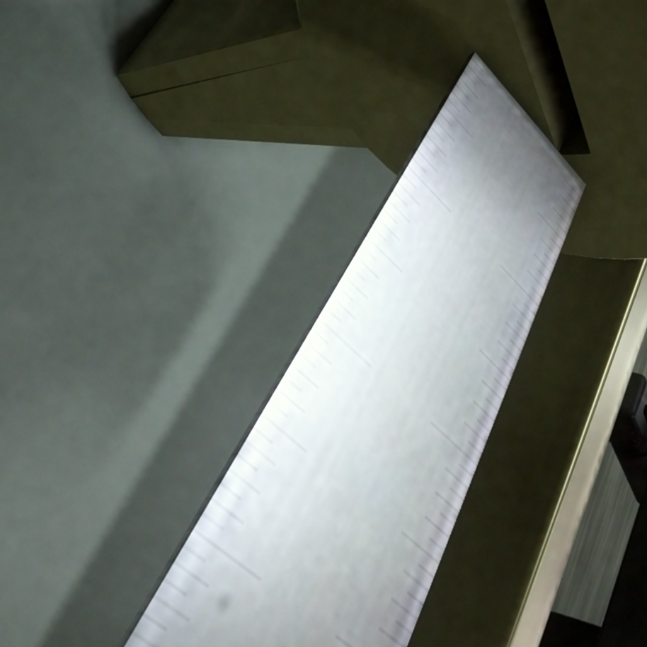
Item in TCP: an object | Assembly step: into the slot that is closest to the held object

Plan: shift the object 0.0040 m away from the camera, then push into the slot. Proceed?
Not yet. That move goes the wrong way. Tilt the object's rear end 10.0° away from the camera, pivoting on its leading end. Twist it 25.2° clockwise, as seen from its rear end. Shift the object 0.0040 m toward the camera. Then slide it straight in.

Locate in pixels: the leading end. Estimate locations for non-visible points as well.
(529, 121)

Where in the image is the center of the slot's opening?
(549, 76)

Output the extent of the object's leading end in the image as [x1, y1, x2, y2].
[468, 50, 586, 187]

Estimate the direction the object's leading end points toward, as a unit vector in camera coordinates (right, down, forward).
[0.40, -0.73, 0.55]

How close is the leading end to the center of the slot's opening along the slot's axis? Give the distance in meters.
0.0052 m

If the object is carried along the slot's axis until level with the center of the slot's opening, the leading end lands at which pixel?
(541, 96)

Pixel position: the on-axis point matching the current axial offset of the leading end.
(537, 101)
